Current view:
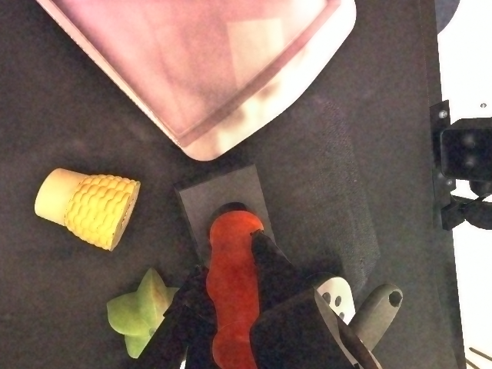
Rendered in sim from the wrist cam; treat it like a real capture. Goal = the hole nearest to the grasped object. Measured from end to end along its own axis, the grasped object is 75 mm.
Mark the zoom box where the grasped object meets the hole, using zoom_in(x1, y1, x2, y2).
zoom_in(210, 129, 450, 369)
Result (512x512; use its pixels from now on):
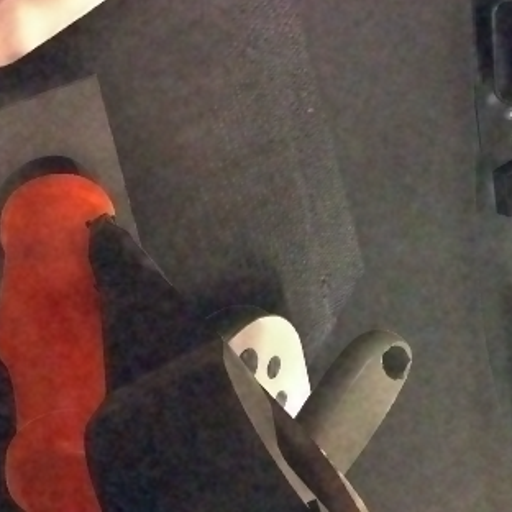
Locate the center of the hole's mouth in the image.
(47, 209)
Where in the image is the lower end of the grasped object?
(58, 217)
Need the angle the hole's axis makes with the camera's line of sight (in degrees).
26.7
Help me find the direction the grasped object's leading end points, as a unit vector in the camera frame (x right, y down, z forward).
[-0.05, -0.45, 0.89]
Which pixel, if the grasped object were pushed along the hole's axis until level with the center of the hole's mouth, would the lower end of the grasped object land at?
(47, 206)
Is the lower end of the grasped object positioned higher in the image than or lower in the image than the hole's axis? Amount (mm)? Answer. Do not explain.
0.7 mm higher
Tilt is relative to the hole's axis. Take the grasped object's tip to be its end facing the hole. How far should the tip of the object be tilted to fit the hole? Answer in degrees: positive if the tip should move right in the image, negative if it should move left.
-17.7°
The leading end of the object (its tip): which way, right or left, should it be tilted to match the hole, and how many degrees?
Left, 17.7°
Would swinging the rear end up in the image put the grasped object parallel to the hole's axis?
yes
